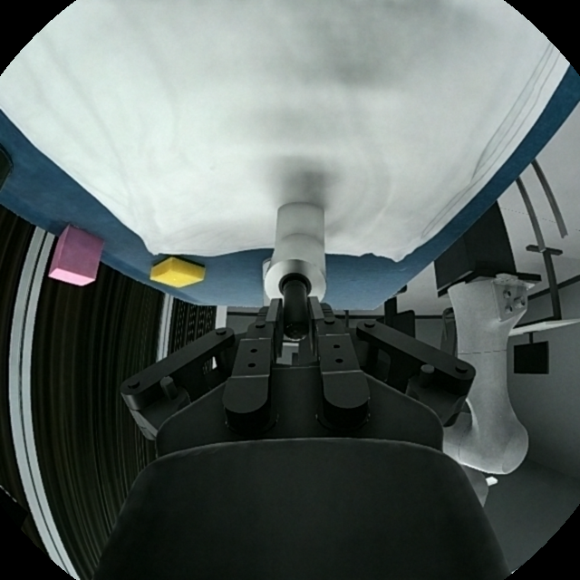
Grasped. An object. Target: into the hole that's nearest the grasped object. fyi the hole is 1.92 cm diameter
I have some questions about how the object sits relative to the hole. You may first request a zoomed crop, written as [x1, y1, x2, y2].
[240, 240, 340, 340]
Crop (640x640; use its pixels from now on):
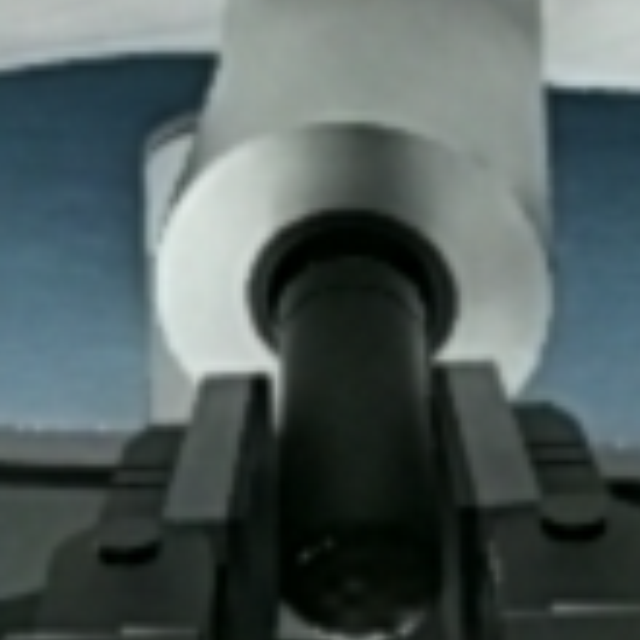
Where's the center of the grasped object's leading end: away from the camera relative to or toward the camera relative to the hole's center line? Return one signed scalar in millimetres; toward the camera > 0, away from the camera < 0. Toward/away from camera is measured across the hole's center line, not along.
0.5
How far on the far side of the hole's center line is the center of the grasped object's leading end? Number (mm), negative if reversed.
-0.5
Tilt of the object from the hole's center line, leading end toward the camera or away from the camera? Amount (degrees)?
1° away
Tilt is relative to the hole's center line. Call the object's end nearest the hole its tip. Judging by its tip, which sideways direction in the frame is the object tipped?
Left
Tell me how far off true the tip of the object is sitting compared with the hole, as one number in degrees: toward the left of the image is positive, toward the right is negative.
6°
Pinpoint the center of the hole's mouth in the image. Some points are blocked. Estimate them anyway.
(351, 301)
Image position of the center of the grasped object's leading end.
(349, 317)
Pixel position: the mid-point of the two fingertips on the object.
(354, 484)
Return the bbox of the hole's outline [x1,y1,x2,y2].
[266, 227, 436, 370]
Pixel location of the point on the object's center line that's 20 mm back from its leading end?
(354, 425)
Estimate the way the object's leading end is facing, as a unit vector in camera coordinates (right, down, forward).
[-0.01, -0.54, 0.84]
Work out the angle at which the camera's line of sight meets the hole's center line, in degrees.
33
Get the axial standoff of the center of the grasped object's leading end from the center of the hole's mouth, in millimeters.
4.1
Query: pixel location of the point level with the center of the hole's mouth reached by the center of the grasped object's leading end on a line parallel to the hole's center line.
(352, 297)
